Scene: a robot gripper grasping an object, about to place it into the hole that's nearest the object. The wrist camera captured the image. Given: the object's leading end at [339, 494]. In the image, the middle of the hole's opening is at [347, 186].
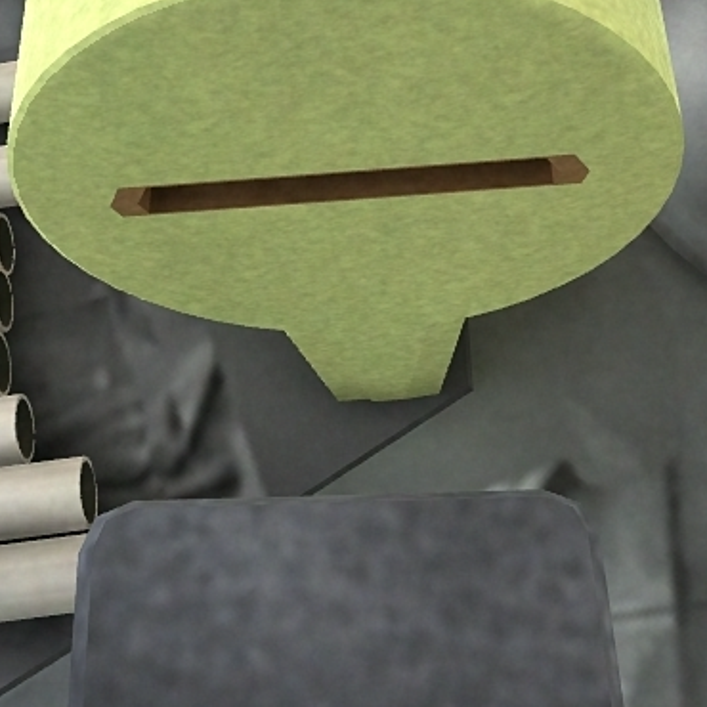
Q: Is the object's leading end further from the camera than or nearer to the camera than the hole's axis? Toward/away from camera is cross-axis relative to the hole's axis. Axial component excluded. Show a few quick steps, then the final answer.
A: Leading end at [339, 494], hole at [347, 186]
Gap along the axis ≈ 51.6 mm
Pushed straight in, it lands at [332, 129]
Its miss has a component of 57.0 px nearer to the camera
Scale that way ≈ 3.84 px/mm
Offset = 57.0 / 3.84 = 14.8 mm
So: nearer
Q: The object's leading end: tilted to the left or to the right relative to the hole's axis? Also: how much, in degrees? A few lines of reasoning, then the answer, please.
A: Leading end at [339, 494]
20 mm back along its center line: [346, 672]
If it were straight, that would be at [343, 672]
The difference has a component of 2.9 px to the right
At about 9.16 px/mm, that's 2.9 / 9.16 = 0.3 mm
Its rear end leans asin(0.3 / 20) = 1° that way, so its leading end points to the left
So: left, 1 degree
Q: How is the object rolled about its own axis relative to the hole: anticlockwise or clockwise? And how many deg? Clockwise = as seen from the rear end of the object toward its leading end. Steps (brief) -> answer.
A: Across its leading end, its midline runs from [103, 501] to [572, 488]
Matched to the hole, that would run from [108, 512] to [575, 476]
So it's rolled about 8° clockwise
So: clockwise, 8 degrees
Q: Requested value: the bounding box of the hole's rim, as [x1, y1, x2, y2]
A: [133, 156, 561, 213]
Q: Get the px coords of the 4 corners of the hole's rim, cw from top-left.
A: [133, 188], [561, 156], [560, 183], [144, 213]
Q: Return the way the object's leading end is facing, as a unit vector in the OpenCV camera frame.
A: [-0.04, -0.81, 0.58]
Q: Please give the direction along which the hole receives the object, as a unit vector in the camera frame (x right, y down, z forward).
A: [-0.03, -0.82, 0.58]
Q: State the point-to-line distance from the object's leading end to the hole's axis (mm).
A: 15.0 mm
